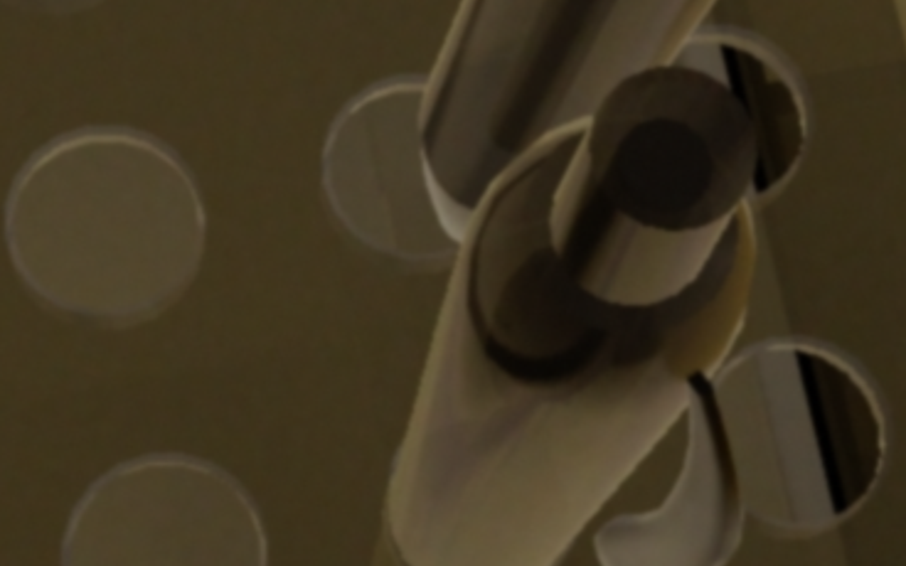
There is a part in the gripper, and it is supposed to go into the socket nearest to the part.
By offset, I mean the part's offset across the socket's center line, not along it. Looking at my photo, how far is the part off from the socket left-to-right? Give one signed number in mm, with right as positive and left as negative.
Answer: +4 mm
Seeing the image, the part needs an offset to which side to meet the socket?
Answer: The left
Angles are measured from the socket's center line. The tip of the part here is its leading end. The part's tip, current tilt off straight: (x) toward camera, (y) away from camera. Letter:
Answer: x
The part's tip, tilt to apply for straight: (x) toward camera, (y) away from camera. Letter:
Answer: y
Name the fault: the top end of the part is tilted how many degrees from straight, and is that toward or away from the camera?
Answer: 2 degrees away from the camera
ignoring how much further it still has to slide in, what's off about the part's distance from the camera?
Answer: it's too close
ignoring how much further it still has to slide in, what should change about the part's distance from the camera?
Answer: make it farther
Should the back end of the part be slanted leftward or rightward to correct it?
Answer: It should be slanted leftward.
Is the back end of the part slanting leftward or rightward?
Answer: It slants rightward.
